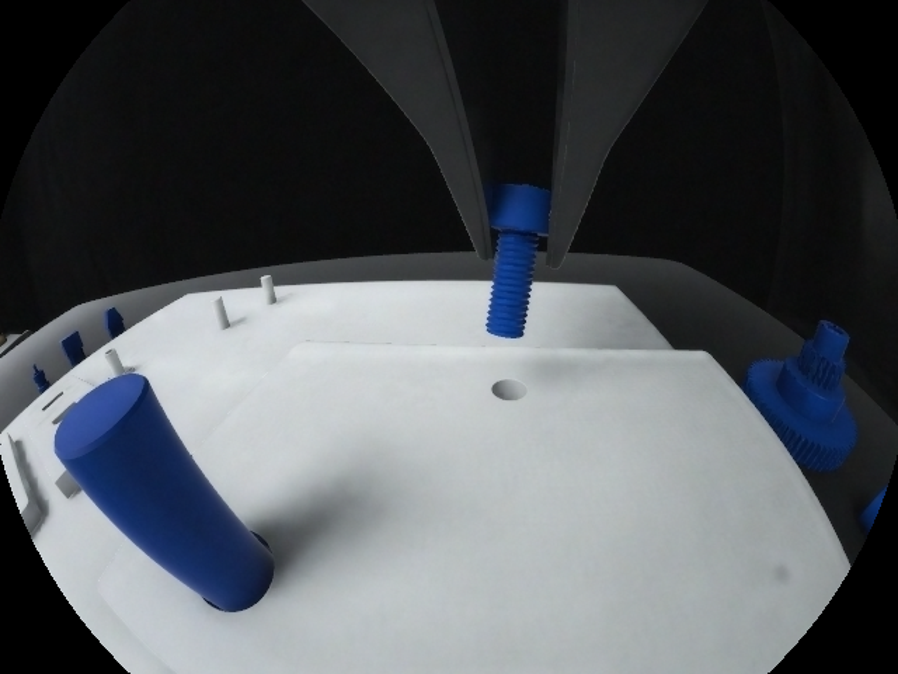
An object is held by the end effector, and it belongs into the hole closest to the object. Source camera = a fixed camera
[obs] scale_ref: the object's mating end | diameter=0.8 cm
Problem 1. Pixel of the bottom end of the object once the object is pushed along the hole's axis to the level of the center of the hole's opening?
(500, 409)
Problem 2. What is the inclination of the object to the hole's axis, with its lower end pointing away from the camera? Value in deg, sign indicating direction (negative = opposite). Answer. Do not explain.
-12
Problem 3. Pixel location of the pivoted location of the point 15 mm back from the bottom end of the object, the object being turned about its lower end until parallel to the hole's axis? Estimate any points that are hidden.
(506, 259)
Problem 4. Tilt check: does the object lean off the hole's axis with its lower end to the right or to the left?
Left
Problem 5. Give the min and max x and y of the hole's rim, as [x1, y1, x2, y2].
[492, 378, 526, 399]
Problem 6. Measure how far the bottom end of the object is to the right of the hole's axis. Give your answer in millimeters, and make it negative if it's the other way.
-1.9
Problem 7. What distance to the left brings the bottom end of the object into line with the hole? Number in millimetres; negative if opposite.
-1.9
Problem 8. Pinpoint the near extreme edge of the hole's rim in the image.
(508, 399)
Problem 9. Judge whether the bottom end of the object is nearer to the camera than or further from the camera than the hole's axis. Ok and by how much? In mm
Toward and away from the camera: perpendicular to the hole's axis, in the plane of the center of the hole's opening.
8.5 mm nearer
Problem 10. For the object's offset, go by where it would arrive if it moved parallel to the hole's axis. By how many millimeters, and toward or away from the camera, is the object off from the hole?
8.5 mm toward the camera.
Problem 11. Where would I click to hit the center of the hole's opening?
(509, 388)
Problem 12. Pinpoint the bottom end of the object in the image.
(504, 332)
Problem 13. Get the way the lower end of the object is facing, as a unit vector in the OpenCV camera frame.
[-0.11, 0.95, 0.29]
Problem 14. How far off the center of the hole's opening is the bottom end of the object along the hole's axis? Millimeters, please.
20.5 mm
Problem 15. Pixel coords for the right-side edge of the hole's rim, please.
(527, 389)
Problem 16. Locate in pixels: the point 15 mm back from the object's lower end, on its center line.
(515, 257)
